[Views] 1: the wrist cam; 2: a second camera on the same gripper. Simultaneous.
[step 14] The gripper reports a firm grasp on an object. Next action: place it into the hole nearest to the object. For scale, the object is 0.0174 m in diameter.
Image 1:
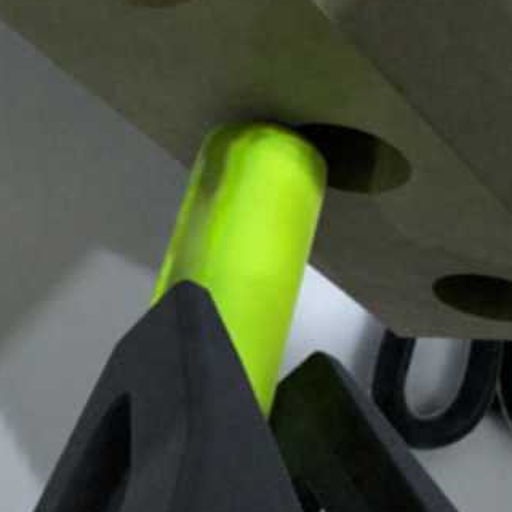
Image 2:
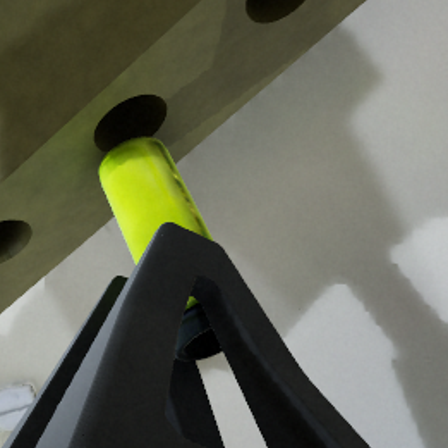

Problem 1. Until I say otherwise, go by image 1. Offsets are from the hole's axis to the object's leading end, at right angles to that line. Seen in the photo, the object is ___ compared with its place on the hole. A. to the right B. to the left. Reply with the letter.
B
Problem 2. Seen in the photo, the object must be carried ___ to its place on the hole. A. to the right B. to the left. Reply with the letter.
A
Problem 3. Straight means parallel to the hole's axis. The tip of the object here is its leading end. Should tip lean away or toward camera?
toward
